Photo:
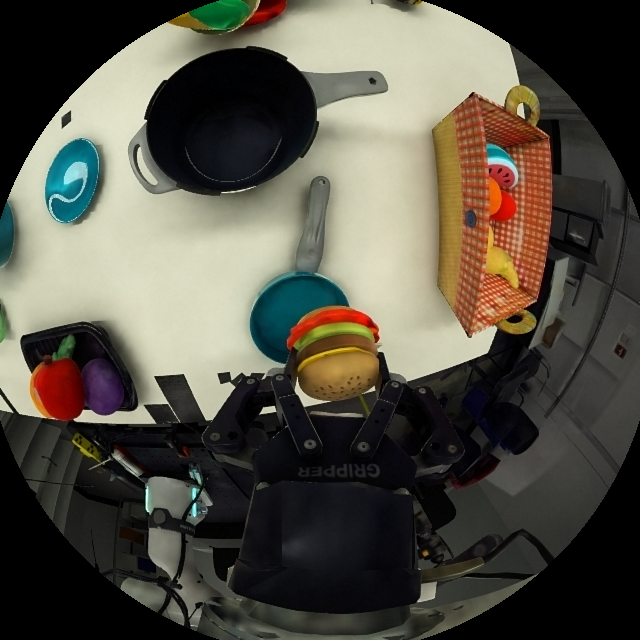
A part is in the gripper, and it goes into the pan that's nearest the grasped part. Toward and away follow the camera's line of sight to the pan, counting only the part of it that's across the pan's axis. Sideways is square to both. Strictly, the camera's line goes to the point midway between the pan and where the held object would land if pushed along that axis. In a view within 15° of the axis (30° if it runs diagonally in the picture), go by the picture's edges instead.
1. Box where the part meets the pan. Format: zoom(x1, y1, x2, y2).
zoom(180, 140, 470, 430)
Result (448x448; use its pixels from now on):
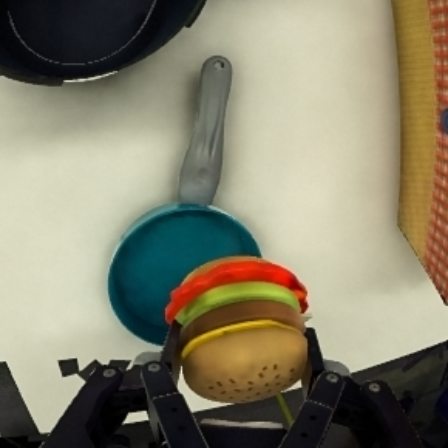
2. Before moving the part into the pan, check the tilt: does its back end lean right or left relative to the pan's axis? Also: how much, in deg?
left, 14 degrees
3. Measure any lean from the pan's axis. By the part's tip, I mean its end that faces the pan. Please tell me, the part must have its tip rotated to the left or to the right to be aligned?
To the left.
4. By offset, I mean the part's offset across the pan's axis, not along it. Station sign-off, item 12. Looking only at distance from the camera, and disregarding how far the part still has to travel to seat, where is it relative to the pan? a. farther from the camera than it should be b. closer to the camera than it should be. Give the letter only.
b
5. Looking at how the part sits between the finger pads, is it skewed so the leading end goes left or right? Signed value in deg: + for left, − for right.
+13
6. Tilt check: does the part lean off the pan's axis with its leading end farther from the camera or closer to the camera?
closer
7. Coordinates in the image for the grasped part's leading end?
(230, 286)
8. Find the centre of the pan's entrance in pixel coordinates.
(188, 285)
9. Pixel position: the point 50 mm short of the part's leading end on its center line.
(246, 366)
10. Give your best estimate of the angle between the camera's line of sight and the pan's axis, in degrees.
32 degrees
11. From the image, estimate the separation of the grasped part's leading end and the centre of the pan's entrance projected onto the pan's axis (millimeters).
47.2 mm
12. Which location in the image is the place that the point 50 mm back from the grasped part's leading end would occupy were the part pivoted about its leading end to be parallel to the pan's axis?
(261, 339)
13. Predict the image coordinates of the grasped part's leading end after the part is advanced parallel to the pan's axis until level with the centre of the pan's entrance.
(210, 253)
